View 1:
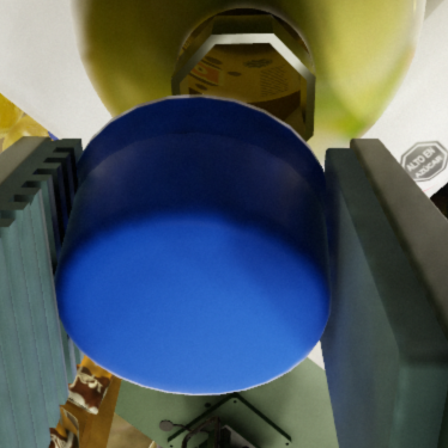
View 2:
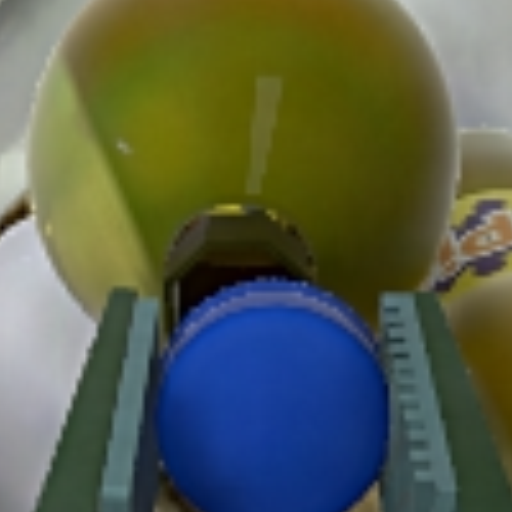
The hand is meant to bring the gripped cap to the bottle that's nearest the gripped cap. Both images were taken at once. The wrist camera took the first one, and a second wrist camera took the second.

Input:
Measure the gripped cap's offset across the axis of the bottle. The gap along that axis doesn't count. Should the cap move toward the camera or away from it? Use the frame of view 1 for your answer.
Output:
toward
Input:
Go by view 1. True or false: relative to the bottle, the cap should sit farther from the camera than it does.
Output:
False
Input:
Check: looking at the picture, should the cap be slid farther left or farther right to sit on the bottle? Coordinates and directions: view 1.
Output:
Farther right
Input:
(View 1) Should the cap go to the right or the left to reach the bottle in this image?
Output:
The right
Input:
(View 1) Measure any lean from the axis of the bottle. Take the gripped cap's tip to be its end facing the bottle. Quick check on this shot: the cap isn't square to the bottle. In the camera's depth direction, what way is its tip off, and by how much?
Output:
Toward the camera, 13°
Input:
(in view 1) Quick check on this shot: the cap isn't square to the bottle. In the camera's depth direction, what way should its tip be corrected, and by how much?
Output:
Away from the camera, 13°
